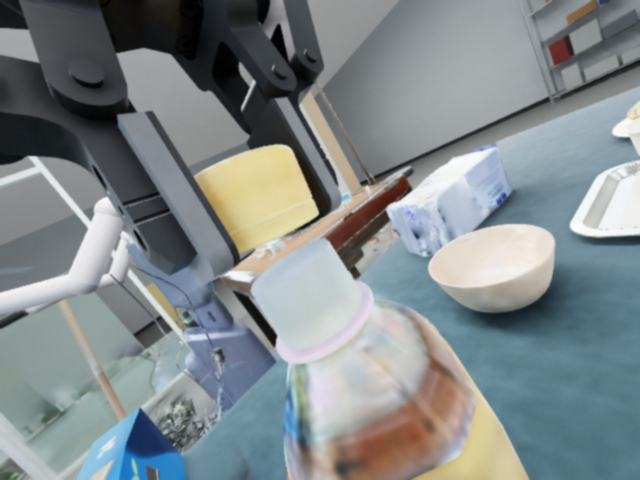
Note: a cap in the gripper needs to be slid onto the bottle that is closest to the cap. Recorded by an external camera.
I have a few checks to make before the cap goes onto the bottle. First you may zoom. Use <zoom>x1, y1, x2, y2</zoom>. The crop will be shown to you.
<zoom>190, 120, 410, 340</zoom>
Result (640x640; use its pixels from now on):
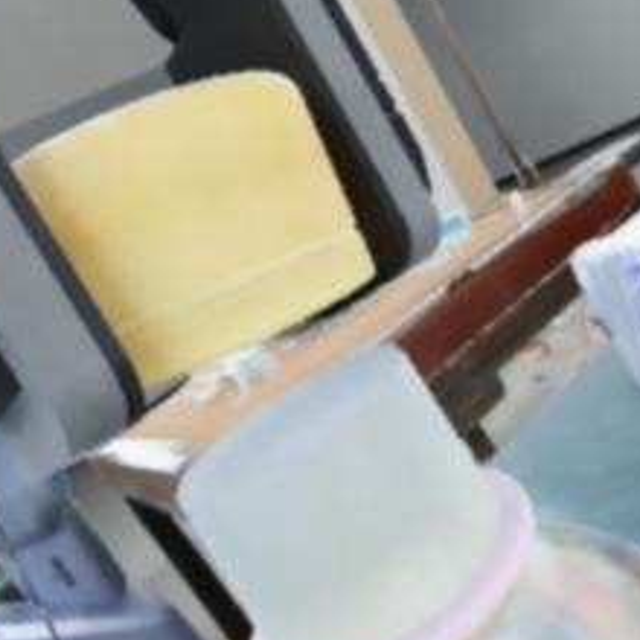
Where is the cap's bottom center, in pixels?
(233, 335)
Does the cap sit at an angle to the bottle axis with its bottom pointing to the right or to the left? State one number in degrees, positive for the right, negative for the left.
-8
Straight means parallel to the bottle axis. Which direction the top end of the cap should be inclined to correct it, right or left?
It should be inclined to the left.
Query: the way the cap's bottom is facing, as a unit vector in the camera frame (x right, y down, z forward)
[0.39, 0.90, 0.18]
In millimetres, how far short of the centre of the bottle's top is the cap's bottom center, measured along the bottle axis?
9.9 mm
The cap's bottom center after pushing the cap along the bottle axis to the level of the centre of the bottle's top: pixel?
(285, 413)
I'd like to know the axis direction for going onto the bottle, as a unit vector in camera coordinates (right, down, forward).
[0.51, 0.83, 0.21]
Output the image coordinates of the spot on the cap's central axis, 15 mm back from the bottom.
(168, 197)
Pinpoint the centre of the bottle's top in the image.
(289, 417)
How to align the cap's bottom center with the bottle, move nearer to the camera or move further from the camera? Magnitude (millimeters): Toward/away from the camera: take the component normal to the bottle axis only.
Nearer, 2.7 mm
